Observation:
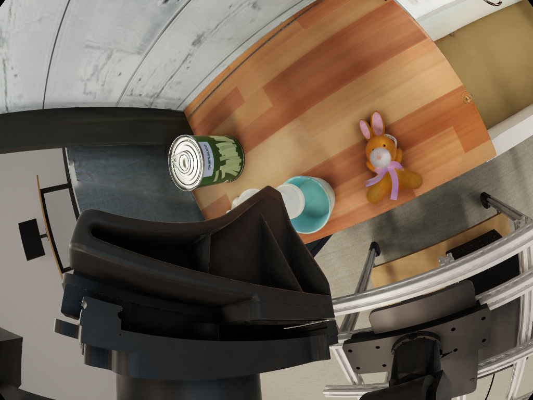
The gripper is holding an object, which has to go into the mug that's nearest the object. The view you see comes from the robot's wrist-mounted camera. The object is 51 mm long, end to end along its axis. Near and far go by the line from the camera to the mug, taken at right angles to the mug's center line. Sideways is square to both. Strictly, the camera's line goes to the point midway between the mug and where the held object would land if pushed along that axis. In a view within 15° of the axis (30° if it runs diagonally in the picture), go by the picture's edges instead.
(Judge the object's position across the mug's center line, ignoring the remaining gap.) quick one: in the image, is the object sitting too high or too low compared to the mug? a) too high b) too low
a
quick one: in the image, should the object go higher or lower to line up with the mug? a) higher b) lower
b
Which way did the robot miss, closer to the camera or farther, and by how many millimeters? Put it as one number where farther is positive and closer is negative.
-8.0 mm
